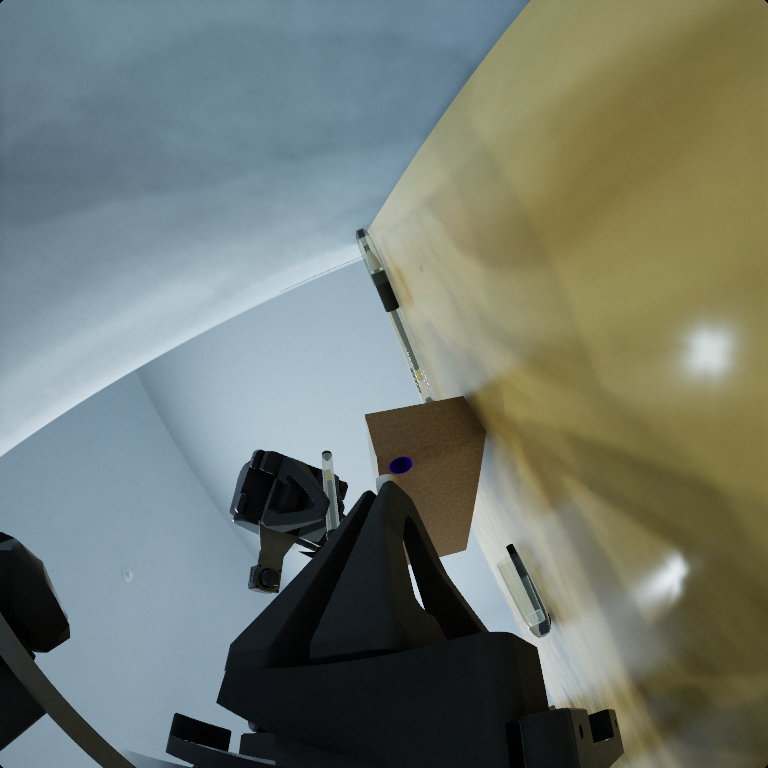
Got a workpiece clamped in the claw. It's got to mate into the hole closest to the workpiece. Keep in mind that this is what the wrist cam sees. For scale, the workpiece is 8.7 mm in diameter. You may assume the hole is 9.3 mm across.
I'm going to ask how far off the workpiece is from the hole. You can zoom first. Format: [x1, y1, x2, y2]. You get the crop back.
[350, 420, 450, 520]
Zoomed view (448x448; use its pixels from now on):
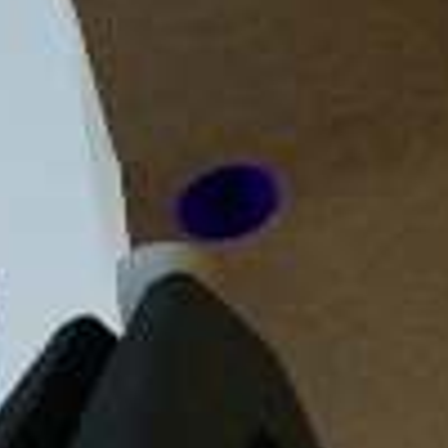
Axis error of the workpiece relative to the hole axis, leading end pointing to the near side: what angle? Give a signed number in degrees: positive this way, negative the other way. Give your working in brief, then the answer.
If it were straight, the workpiece would be seen about 50° from end-on
It's seen about 55° from end-on
Its tail end leans 55 - 50 = 5° to the far side, so its leading end points to the near side
Answer: 5
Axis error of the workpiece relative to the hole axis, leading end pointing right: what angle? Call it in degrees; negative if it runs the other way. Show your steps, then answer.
Leading end at (165, 272)
10 mm back along its center line: (170, 369)
If it were straight, that would be at (191, 359)
The difference has a component of 23.3 px left
At about 12.11 px/mm, that's 23.3 / 12.11 = 1.9 mm
Its tail end leans asin(1.9 / 10) = 11° that way, so its leading end points right
Answer: 11
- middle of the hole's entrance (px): (228, 204)
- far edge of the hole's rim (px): (238, 237)
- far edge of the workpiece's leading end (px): (175, 299)
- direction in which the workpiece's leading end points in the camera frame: [-0.03, -0.64, 0.77]
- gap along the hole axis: 4.8 mm
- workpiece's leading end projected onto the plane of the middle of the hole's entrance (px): (154, 233)
